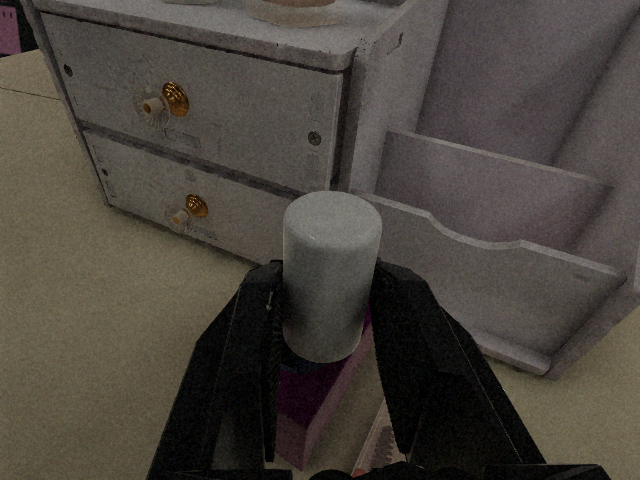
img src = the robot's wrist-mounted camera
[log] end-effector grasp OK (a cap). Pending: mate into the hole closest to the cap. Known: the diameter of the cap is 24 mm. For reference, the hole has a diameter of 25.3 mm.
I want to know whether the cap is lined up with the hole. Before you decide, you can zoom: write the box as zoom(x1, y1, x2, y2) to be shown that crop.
zoom(170, 130, 510, 470)
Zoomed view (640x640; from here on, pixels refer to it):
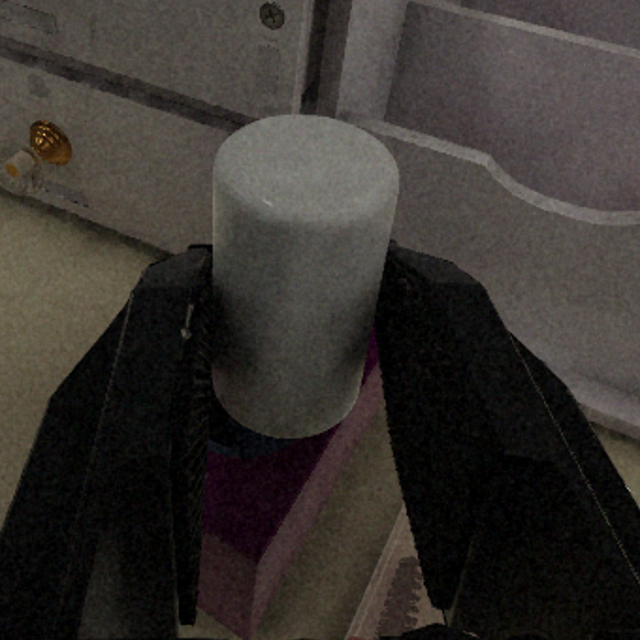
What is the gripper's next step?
Swing the cap's tail end 3° nearer to the camera, pivoting on its lower end. Move the cap 7 mm to the left and 8 mm further from the camera. Then slide it straight in.
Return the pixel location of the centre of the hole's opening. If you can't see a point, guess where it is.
x=245, y=385
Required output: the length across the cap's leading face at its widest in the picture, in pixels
148 px
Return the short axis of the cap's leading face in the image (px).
121 px
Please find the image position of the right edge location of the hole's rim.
x=312, y=391
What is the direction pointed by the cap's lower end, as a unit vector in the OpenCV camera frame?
[-0.06, 0.78, 0.62]
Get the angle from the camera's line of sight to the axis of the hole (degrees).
33°
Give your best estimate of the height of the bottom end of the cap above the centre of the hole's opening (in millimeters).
16 mm
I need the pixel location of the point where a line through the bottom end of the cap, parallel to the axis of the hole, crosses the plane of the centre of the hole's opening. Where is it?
x=279, y=426
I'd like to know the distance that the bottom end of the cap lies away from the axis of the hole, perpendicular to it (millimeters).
10 mm
